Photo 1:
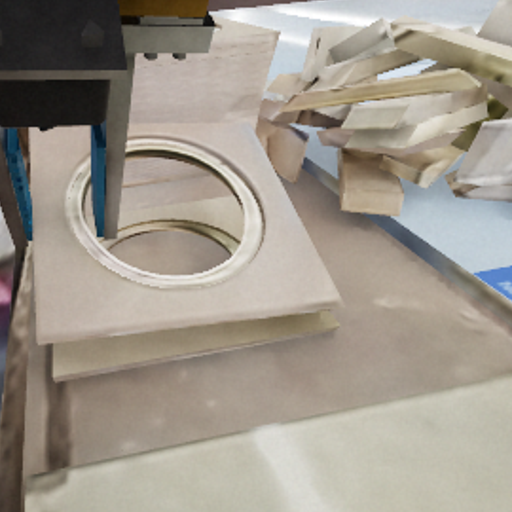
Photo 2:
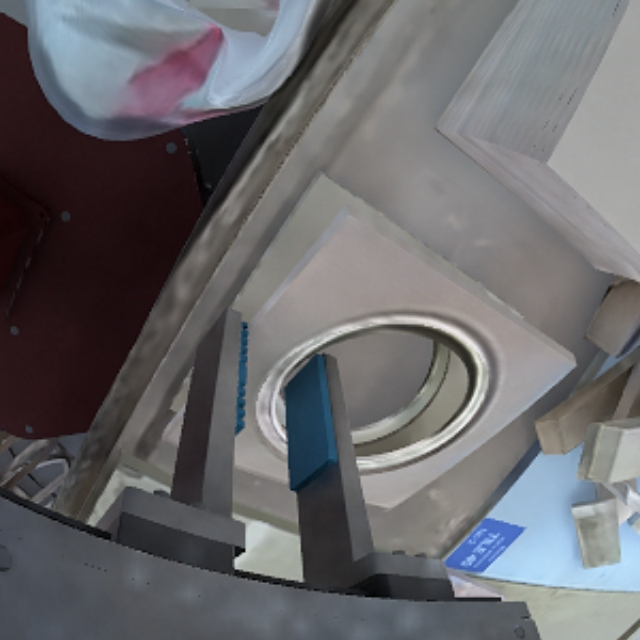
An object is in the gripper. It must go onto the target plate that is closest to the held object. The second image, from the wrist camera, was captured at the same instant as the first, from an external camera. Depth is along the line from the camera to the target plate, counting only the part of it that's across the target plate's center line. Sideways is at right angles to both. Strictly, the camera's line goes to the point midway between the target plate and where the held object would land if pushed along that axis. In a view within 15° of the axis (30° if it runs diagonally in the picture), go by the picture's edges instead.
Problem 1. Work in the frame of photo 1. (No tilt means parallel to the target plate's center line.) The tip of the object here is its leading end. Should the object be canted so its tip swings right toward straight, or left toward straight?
Right
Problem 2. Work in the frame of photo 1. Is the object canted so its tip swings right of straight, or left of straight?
Left
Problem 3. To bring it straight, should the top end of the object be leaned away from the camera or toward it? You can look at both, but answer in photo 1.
Lean it 15.9 degrees away from the camera.
